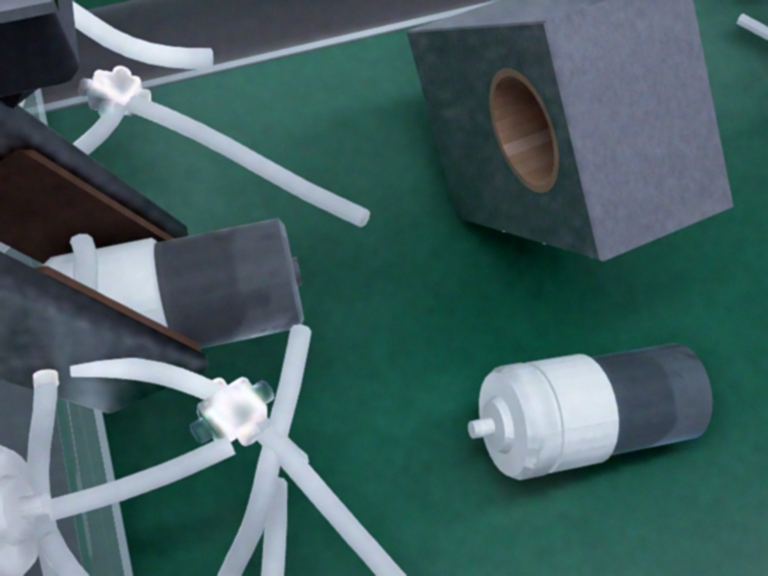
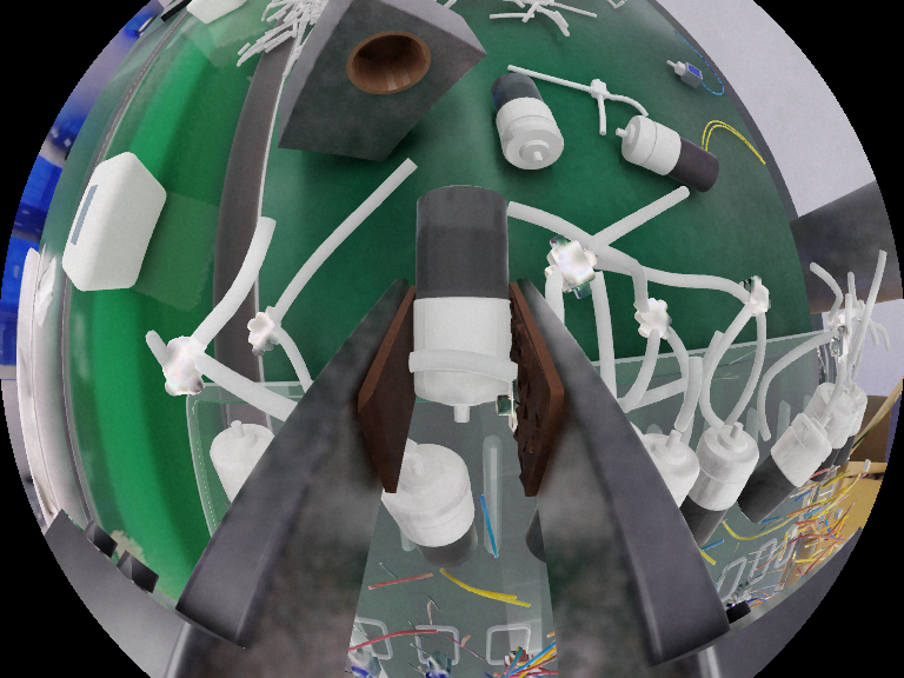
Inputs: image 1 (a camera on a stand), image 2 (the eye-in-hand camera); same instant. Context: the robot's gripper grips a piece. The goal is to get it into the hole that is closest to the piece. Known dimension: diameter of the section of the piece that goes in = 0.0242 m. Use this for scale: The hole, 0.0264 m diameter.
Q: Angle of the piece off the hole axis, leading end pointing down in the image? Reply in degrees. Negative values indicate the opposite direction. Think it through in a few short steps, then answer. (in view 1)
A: Leading end at (299, 270)
30 mm back along its center line: (163, 298)
If it were straight, that would be at (169, 321)
The difference has a component of 22.6 px up in the image
At about 4.7 px/mm, that's 22.6 / 4.7 = 4.8 mm
Its tail end leans asin(4.8 / 30) = 9° that way, so its leading end points down in the image
Answer: 9
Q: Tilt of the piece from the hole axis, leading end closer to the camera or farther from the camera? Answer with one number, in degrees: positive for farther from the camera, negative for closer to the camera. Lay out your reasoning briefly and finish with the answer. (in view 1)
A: If it were straight, the piece would be seen about 77° from end-on
It's seen about 90° from end-on
Its tail end leans 90 - 77 = 13° farther from the camera, so its leading end points closer to the camera
Answer: -13
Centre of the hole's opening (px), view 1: (522, 131)
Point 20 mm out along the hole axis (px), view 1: (447, 159)
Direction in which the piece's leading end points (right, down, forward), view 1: [0.98, -0.20, 0.07]
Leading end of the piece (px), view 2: (461, 196)
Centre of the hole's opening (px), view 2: (389, 64)
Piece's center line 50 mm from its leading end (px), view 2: (462, 380)
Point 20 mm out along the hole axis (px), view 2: (397, 95)
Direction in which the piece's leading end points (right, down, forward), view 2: [0.00, -1.00, -0.05]
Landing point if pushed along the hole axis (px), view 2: (418, 70)
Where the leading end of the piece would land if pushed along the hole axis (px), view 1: (538, 178)
